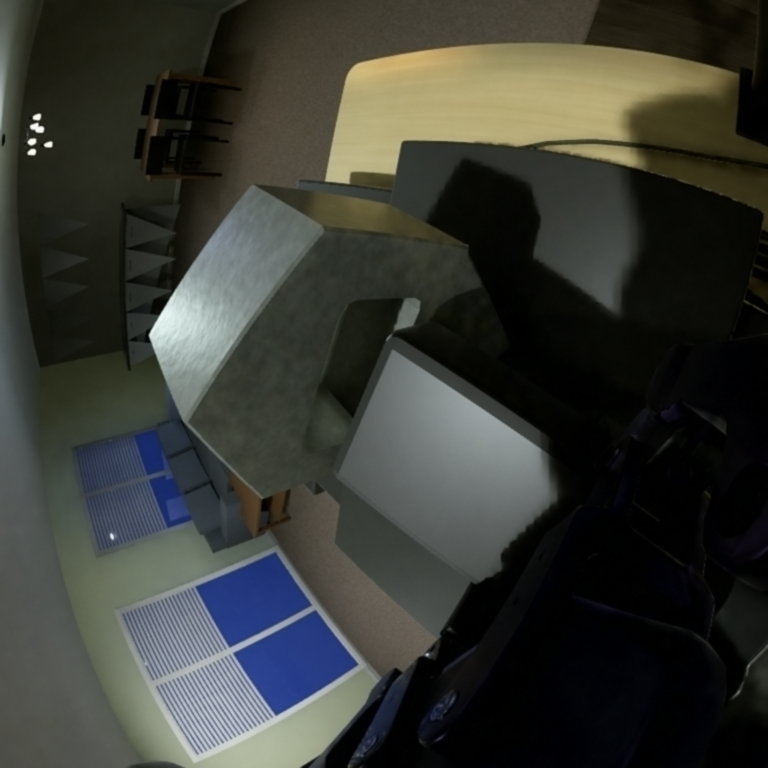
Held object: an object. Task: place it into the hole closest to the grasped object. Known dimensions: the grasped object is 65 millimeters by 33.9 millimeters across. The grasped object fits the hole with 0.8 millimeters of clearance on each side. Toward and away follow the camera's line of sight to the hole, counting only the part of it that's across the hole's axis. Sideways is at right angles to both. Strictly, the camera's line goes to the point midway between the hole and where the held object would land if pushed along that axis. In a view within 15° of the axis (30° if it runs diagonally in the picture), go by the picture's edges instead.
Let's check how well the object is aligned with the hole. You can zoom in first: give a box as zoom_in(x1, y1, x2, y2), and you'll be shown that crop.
zoom_in(210, 180, 680, 650)
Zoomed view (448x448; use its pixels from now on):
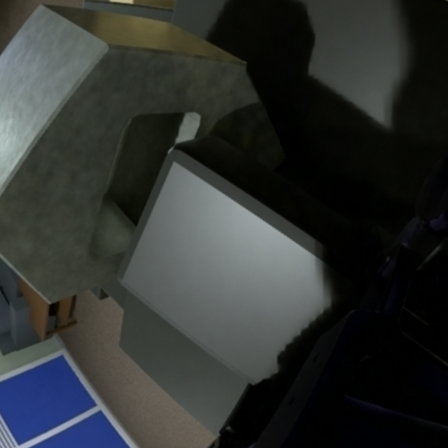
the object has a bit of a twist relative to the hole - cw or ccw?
cw
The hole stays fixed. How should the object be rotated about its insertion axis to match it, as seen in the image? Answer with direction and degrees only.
counterclockwise 4.7 degrees
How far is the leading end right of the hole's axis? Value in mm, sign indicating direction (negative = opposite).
1
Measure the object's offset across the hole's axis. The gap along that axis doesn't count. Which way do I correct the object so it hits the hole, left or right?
left
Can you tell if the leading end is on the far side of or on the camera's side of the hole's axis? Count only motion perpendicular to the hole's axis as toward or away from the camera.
far side
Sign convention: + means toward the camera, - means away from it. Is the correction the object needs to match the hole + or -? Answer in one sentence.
The correction is +.
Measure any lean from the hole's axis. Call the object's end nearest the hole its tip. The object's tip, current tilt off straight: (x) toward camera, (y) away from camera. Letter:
x
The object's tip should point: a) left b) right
b
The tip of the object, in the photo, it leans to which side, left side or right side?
left
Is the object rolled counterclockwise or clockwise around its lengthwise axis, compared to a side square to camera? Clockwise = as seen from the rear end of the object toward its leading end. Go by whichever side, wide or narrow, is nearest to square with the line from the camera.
counterclockwise
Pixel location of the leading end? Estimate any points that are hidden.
(159, 206)
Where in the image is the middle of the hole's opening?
(141, 192)
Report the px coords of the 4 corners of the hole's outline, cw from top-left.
(127, 114), (204, 112), (150, 242), (84, 264)
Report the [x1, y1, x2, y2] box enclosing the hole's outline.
[84, 112, 204, 264]
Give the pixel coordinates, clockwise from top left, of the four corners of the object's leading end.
(167, 142), (208, 132), (154, 249), (112, 276)
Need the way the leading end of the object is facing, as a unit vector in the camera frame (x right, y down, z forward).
[-0.77, -0.54, 0.33]
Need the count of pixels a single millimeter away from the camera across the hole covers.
1.5
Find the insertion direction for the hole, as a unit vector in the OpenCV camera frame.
[-0.62, -0.60, 0.50]
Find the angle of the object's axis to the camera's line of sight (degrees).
71.0°
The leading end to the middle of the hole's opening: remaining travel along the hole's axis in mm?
4 mm
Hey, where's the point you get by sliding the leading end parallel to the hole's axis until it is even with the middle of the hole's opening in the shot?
(152, 199)
